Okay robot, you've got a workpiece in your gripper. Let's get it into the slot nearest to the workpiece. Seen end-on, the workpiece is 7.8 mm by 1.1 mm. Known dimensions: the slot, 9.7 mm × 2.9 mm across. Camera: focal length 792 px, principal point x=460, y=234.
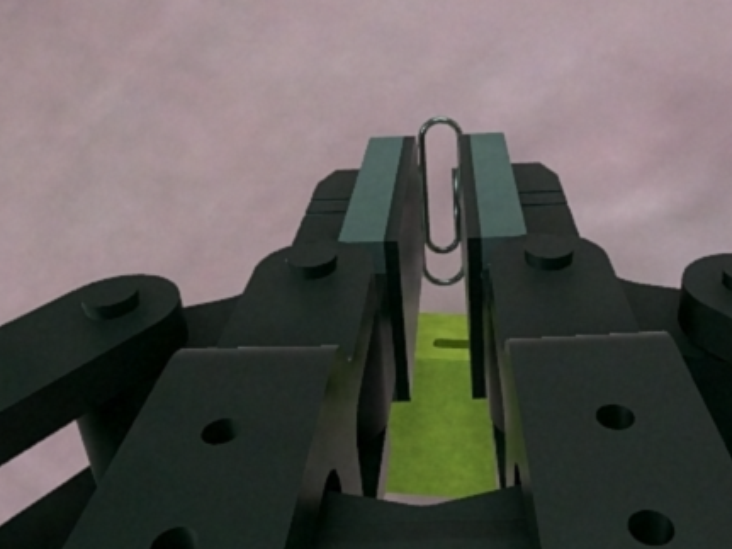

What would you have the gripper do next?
Swing the workpiece's tail end 3° towards the camera, pivoting on its leading end. Twist it 9° clockwise, as seen from its tail end. Shift the workpiece 2.1 mm right and 6.7 mm away from the camera. Then slide it straight in.

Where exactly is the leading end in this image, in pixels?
x=444, y=285

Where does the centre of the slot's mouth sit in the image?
x=459, y=344

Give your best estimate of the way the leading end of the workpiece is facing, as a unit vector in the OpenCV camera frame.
[0.03, 0.92, 0.39]

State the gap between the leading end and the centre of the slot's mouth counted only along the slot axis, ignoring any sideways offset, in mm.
16.0 mm

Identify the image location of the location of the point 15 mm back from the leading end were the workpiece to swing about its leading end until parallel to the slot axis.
x=441, y=202

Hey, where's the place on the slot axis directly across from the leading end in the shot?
x=456, y=265

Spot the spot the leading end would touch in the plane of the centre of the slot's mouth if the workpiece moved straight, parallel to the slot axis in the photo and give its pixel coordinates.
x=448, y=366
